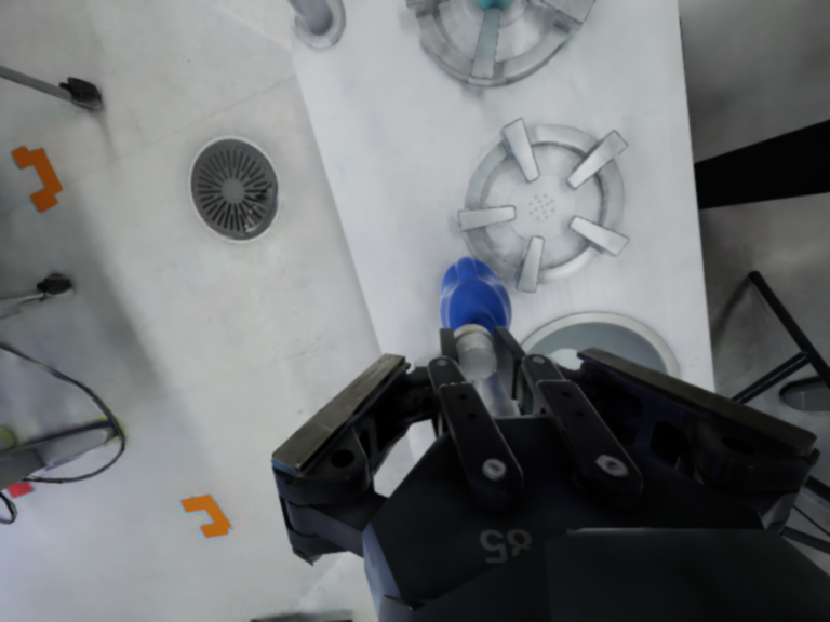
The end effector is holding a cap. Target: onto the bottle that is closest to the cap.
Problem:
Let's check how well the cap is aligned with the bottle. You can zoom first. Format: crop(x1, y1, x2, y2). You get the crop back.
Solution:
crop(430, 270, 540, 380)
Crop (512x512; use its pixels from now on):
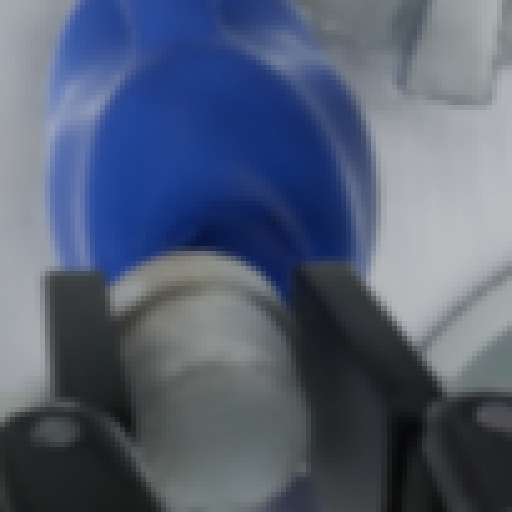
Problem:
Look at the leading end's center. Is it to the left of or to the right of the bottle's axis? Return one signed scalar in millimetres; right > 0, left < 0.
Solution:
-7.4
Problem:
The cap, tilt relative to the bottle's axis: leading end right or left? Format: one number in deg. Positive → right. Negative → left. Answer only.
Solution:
-4
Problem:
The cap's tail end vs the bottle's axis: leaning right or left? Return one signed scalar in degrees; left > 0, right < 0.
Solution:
-4
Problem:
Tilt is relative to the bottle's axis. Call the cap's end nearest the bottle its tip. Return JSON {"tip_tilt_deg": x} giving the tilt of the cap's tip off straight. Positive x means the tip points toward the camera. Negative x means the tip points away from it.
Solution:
{"tip_tilt_deg": 7}
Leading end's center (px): [187, 344]
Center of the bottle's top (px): [234, 281]
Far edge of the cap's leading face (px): [207, 433]
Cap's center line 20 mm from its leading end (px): [215, 422]
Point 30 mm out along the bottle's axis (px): [256, 356]
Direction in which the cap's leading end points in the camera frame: [0.02, -0.32, 0.95]
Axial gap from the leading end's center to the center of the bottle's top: 19.3 mm
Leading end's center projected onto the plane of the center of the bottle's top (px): [180, 297]
